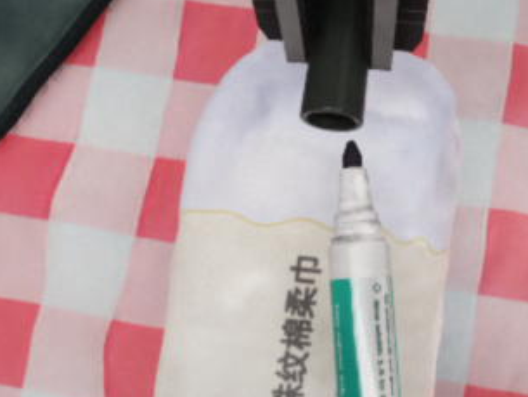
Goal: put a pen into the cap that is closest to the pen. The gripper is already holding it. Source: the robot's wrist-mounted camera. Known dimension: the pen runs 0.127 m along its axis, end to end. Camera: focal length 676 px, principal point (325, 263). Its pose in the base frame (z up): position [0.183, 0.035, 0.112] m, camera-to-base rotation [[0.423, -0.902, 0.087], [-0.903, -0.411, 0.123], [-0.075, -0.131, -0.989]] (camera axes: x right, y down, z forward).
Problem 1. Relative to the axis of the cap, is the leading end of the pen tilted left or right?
Left

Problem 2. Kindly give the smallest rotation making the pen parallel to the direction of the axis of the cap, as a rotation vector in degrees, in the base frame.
[-1, 4, -11]

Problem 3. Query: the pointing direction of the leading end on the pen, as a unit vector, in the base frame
[0.88, 0.48, 0.07]

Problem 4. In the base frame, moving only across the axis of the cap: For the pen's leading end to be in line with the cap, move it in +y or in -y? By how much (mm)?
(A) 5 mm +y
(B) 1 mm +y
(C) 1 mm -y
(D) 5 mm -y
A

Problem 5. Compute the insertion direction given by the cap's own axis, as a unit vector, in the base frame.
[0.95, 0.31, 0.00]

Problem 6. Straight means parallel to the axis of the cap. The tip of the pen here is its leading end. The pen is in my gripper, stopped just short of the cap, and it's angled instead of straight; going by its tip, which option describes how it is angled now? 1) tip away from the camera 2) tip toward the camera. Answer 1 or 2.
2

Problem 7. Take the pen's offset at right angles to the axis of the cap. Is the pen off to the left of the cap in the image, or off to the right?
It's off to the right.

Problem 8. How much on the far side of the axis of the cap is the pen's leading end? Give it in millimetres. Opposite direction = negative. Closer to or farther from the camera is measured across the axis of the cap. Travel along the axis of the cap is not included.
+3
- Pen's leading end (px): (350, 141)
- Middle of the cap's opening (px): (331, 121)
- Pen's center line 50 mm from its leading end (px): (364, 336)
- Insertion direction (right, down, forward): [0.12, -0.99, 0.12]
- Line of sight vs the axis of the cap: 71 deg
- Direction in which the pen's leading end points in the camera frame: [-0.07, -1.00, 0.06]
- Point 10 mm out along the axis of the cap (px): (326, 159)
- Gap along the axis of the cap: 4 mm
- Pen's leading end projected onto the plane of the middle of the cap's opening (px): (352, 127)
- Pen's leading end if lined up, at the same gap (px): (329, 134)
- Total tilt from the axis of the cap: 11 deg
